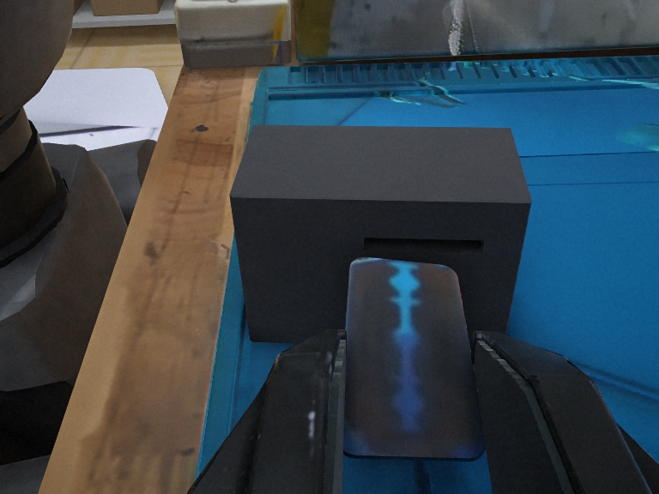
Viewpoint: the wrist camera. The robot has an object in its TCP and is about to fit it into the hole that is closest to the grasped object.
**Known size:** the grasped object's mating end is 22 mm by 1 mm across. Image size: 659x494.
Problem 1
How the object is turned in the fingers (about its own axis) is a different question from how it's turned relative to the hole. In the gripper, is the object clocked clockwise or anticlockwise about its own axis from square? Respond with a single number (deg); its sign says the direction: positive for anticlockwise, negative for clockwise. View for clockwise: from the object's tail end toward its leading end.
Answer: -7
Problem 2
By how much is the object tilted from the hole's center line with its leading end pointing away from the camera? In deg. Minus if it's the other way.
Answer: -7
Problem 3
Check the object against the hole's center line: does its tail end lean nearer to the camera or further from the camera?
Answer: Further
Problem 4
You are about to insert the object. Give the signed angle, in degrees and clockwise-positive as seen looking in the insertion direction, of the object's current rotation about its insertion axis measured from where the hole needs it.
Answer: +8°
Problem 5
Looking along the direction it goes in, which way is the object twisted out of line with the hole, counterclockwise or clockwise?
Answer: It's twisted 8° clockwise out of line.
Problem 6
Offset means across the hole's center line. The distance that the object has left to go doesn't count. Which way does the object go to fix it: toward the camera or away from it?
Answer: Away from the camera, 2.8 mm.
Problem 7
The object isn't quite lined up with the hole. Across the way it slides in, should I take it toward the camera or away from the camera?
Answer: away
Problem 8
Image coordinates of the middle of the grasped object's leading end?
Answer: (403, 261)
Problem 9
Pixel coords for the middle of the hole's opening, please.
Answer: (423, 245)
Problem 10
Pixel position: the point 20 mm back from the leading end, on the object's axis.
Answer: (406, 346)
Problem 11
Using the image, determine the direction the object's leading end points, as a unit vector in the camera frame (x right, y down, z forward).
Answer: [0.06, -0.70, 0.71]
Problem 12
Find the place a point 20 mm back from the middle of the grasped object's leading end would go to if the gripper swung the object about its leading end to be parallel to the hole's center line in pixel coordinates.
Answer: (405, 337)
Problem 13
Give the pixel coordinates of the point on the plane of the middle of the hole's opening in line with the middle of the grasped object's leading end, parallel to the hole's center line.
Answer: (403, 235)
